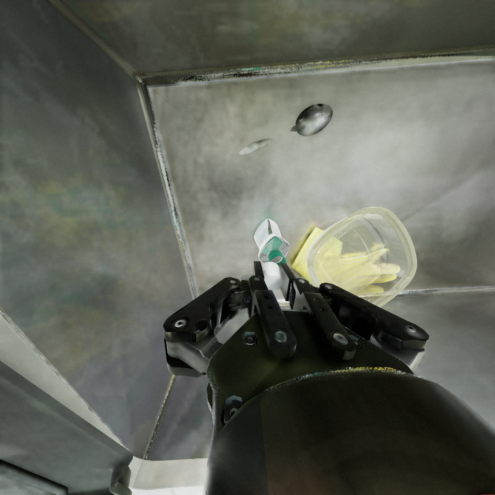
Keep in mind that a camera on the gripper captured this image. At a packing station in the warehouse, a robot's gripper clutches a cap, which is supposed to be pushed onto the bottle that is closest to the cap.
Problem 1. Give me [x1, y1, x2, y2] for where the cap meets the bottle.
[220, 200, 320, 300]
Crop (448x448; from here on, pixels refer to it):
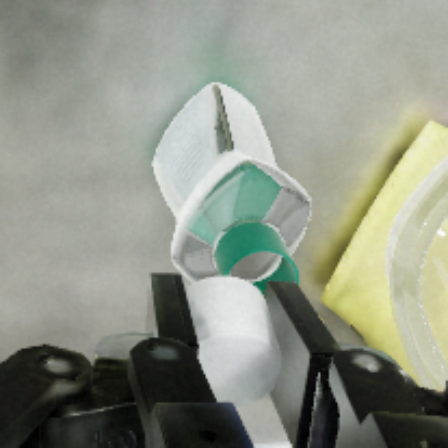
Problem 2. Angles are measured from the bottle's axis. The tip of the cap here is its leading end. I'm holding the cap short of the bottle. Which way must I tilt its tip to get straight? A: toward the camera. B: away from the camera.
B
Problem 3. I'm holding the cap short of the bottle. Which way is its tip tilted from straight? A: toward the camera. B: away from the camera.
A
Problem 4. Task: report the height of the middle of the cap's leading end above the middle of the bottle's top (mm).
22.2
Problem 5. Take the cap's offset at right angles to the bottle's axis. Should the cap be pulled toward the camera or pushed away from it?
pushed
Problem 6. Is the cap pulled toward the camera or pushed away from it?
pulled
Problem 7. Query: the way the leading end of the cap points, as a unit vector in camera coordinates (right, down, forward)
[-0.03, -0.55, 0.83]
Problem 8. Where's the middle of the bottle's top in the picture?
(261, 282)
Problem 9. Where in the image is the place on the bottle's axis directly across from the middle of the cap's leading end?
(279, 329)
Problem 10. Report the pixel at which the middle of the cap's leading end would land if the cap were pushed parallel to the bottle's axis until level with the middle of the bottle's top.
(205, 268)
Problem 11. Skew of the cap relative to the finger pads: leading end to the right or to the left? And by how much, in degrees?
0.4° left
